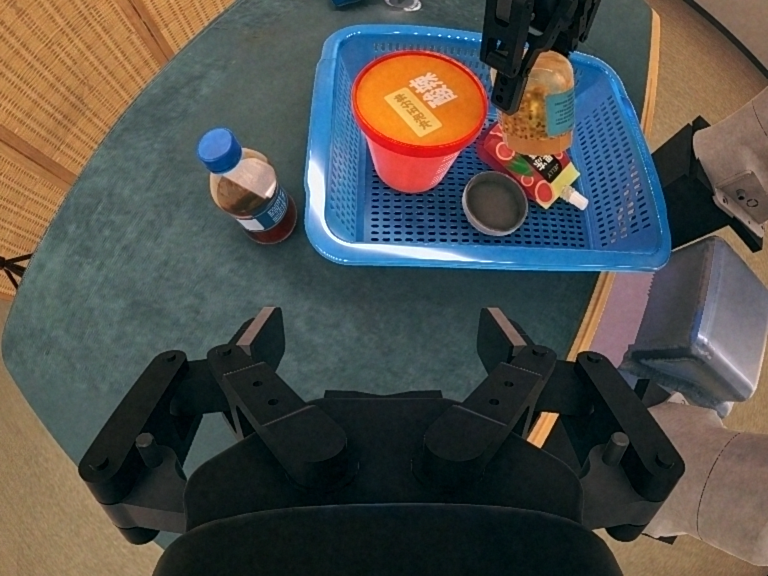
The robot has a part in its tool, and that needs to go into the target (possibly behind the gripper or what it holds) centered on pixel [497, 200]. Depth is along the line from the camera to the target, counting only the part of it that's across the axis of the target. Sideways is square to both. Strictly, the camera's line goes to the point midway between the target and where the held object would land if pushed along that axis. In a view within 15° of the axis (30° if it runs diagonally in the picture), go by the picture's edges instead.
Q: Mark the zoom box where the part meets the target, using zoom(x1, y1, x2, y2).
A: zoom(400, 50, 650, 300)
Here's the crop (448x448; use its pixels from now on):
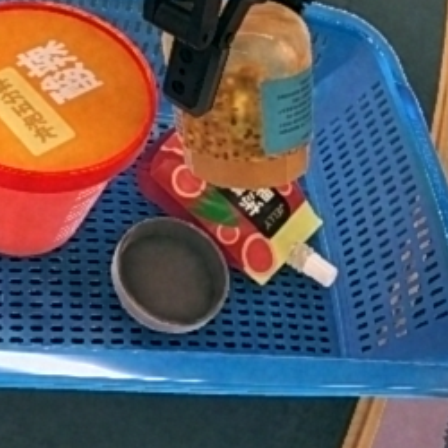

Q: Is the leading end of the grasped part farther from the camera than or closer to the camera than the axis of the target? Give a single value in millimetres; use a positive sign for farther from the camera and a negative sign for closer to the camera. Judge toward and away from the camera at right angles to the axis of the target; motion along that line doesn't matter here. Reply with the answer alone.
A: 31.5

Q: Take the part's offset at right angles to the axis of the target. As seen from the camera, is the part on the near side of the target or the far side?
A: far

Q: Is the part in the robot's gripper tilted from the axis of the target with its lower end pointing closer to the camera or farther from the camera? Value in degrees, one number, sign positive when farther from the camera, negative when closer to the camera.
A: -14

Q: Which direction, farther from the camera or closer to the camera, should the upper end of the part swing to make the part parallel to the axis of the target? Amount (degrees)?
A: 14° closer
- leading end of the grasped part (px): [246, 158]
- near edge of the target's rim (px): [145, 309]
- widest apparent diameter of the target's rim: 111 px
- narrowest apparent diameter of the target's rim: 93 px
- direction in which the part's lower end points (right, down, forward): [0.29, 0.63, 0.72]
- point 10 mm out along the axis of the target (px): [179, 262]
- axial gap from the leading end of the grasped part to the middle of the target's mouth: 79.7 mm
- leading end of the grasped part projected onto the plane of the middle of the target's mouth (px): [196, 231]
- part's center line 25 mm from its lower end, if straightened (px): [266, 129]
